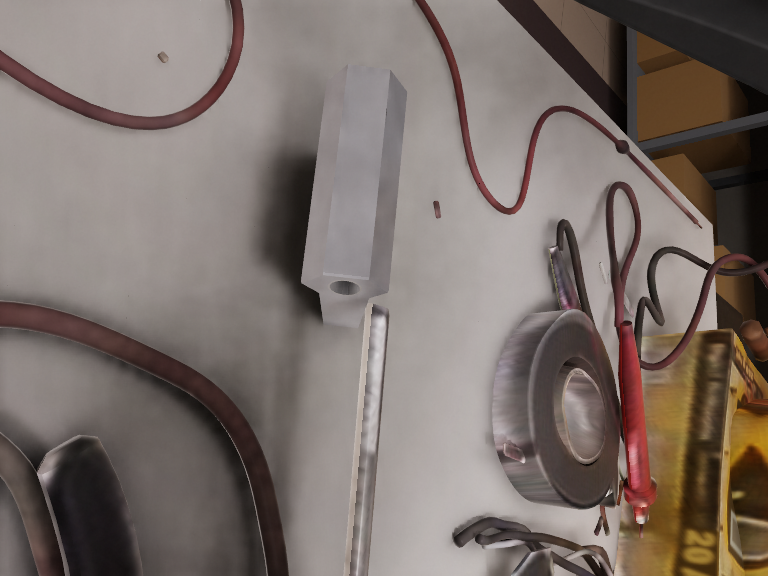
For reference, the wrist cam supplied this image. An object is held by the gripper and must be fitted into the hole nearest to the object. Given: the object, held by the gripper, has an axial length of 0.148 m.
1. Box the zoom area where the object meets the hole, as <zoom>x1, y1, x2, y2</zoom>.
<zoom>240, 240, 500, 500</zoom>
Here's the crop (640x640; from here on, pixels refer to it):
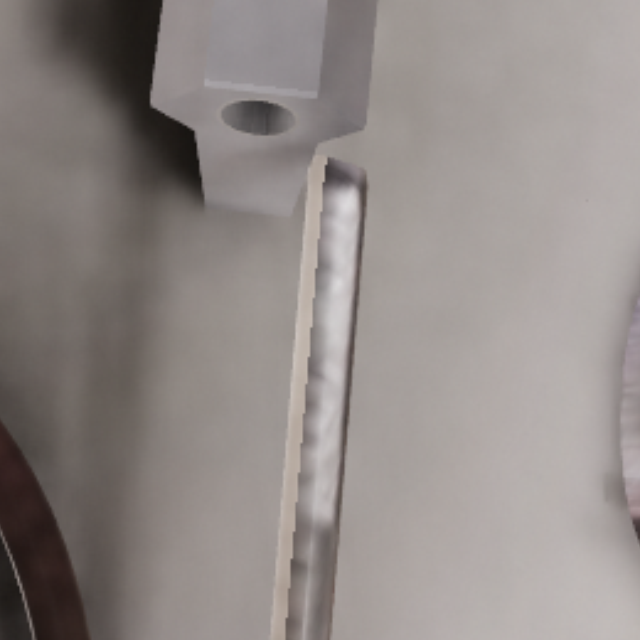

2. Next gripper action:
Swing the object's rear end 5° towards the camera, pivoting on its leading end. Move the object 0.80 cm left and 0.45 cm towards the camera. Then slide it straight in.

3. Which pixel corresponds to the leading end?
[338, 155]

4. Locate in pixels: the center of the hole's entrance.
[257, 118]

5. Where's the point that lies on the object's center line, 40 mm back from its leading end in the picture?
[302, 585]

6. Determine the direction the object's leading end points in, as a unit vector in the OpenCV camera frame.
[0.08, -0.98, 0.19]

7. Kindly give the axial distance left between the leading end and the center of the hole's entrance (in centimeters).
0.16 cm

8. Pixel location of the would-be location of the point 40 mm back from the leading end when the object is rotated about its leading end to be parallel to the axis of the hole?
[296, 586]

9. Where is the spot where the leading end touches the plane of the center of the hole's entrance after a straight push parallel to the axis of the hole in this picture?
[340, 139]
